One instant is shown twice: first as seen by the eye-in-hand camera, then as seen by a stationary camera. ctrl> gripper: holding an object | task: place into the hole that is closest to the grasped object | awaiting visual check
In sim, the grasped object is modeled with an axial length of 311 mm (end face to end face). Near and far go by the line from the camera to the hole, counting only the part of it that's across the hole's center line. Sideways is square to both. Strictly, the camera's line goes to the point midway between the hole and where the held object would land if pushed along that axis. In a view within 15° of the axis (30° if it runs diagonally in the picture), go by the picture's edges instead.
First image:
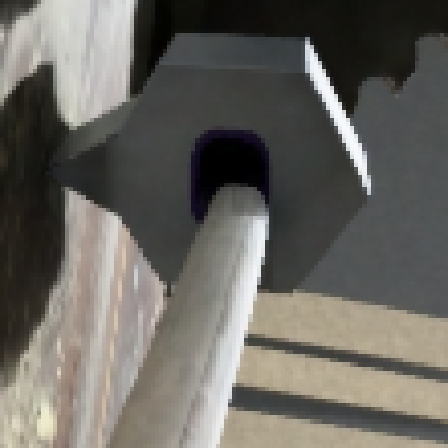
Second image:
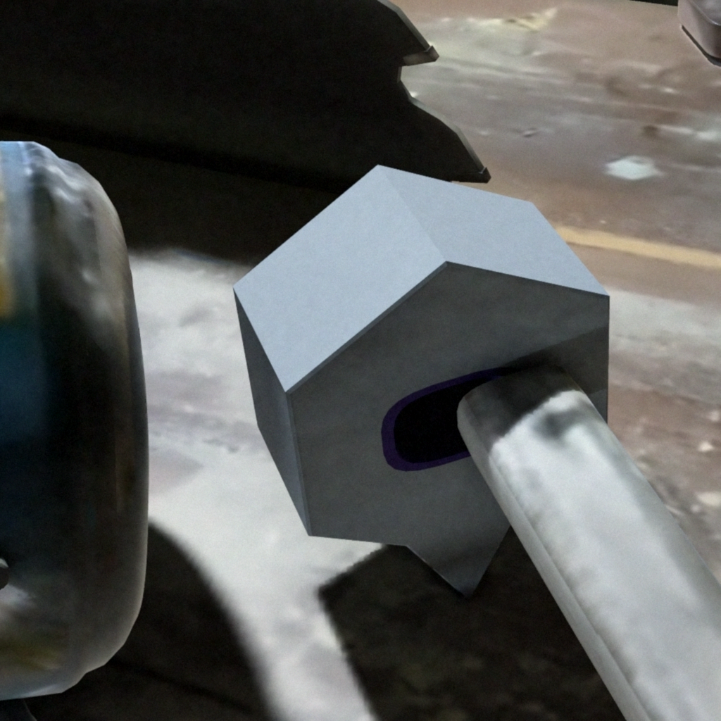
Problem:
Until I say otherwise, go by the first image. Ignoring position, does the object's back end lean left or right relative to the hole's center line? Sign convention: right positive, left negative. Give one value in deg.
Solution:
-4
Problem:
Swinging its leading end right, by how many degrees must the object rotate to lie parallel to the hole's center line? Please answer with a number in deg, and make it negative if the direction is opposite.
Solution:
-4
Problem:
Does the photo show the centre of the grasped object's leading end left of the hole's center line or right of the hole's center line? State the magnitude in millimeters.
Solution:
right, 4.7 mm
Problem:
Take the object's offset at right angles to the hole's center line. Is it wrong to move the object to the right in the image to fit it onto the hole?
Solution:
Yes
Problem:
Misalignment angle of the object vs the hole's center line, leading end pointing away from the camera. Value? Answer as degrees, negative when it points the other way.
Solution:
-1
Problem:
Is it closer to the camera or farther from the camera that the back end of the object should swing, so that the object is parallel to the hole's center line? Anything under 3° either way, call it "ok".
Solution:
ok
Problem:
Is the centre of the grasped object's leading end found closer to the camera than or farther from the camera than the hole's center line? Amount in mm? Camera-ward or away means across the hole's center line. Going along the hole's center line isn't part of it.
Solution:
farther, 10.8 mm
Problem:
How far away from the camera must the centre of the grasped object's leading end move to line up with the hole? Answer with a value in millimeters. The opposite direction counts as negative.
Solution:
-10.8
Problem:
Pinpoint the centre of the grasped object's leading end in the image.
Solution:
(239, 223)
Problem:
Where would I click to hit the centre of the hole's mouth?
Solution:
(229, 184)
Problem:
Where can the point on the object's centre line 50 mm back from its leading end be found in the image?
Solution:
(209, 314)
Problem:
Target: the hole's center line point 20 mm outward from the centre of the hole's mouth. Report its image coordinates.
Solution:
(223, 213)
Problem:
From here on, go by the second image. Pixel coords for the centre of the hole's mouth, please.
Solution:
(457, 419)
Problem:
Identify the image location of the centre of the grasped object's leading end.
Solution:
(511, 399)
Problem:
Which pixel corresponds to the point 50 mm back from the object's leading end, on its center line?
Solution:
(624, 571)
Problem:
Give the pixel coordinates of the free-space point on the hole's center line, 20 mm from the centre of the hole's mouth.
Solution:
(495, 480)
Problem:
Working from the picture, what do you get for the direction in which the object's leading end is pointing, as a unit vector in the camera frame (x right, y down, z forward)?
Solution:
[-0.35, -0.62, 0.70]
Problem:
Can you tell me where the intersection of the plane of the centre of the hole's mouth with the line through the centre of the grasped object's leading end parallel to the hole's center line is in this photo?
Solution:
(506, 392)
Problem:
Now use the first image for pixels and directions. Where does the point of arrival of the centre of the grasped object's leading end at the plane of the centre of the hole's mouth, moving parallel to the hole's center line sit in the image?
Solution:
(239, 220)
